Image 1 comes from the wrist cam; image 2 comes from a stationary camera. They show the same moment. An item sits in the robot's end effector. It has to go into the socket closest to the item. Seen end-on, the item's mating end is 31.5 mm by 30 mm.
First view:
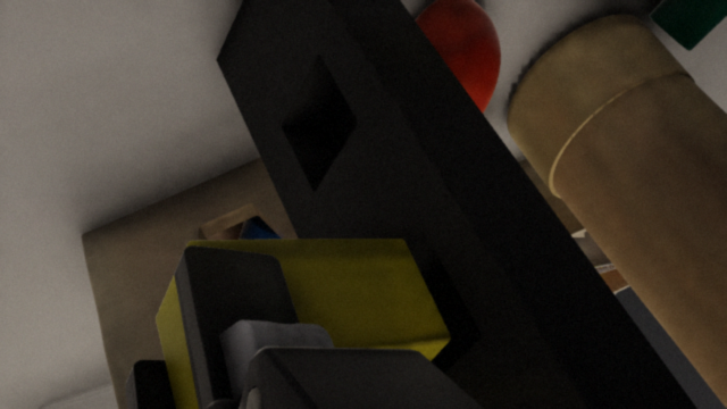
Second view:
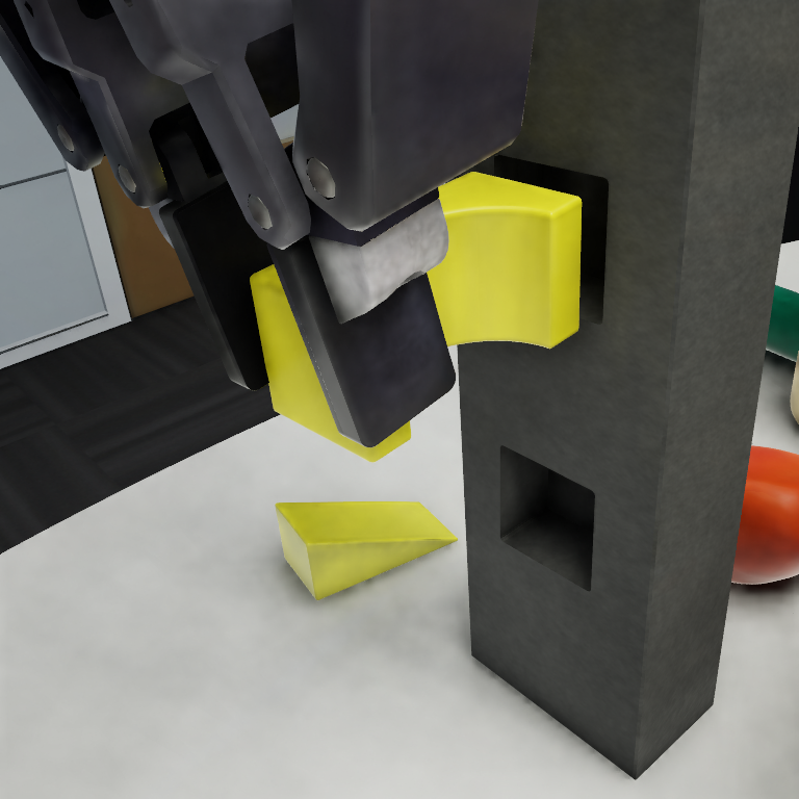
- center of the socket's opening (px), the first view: (420, 316)
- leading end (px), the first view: (401, 317)
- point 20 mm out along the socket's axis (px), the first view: (363, 323)
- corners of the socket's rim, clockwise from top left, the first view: (424, 232), (484, 335), (417, 400), (367, 300)
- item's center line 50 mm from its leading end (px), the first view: (226, 335)
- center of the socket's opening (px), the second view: (546, 239)
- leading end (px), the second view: (526, 250)
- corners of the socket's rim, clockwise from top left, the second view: (491, 150), (609, 179), (602, 330), (494, 289)
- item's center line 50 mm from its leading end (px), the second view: (352, 347)
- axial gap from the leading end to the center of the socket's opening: 7 mm
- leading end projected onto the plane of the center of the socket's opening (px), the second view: (546, 241)
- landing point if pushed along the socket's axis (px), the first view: (419, 315)
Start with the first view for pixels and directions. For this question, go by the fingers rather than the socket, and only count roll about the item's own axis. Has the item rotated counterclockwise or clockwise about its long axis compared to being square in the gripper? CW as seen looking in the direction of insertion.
clockwise
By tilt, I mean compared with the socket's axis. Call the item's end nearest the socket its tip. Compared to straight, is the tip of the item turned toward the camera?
Yes
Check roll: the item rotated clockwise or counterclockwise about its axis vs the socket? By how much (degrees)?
clockwise, 1°
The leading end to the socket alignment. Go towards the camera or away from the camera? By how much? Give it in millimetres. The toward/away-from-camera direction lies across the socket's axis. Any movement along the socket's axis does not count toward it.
0 mm
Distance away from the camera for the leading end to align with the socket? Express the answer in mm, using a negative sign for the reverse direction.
0
